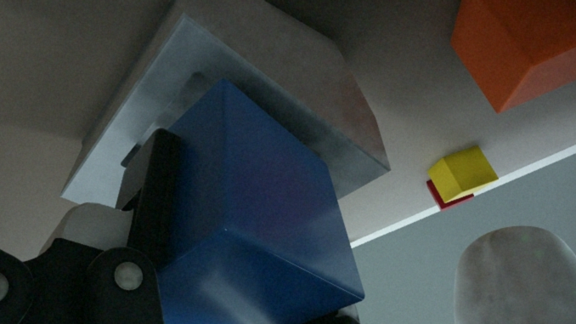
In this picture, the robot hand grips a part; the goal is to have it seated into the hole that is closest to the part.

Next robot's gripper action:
Tilt the part's back end 5° left and 3° away from the camera, pivoting on its leading end. Turn it 7° counterclockwise, as seen from its back end. Move the part 3 mm left and 6 mm away from the camera. Then push it straight in.
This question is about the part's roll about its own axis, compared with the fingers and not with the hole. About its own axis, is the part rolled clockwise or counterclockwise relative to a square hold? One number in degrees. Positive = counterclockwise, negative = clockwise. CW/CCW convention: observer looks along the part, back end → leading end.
-7
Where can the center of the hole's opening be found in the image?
(218, 160)
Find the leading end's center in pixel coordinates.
(227, 166)
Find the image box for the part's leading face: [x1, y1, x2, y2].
[123, 73, 328, 225]
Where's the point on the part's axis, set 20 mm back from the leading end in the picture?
(228, 213)
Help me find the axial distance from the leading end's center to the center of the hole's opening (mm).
7 mm
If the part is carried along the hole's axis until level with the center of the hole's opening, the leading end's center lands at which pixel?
(228, 150)
